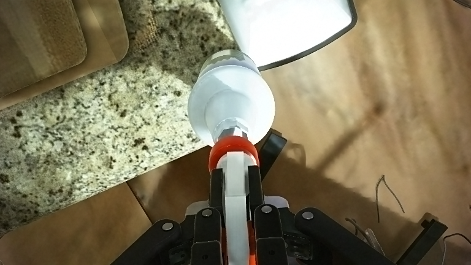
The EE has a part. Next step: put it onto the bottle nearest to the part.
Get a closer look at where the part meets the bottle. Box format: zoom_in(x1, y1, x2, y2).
zoom_in(160, 50, 320, 210)
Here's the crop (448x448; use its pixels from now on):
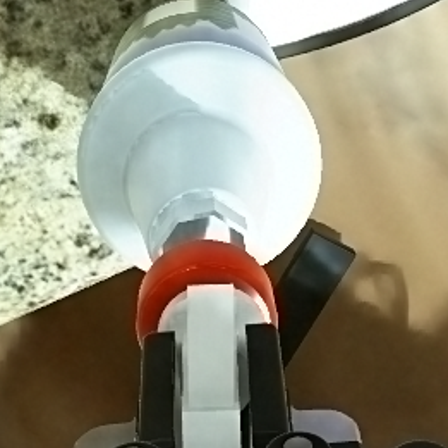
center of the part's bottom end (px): (205, 302)
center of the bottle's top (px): (204, 259)
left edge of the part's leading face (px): (138, 306)
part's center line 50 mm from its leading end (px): (211, 406)
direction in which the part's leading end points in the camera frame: [-0.03, -0.35, 0.94]
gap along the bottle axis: 23.7 mm
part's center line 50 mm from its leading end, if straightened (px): (211, 403)
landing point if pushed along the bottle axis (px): (204, 267)

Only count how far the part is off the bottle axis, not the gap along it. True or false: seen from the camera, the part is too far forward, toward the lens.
False

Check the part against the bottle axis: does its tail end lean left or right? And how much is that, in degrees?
0°
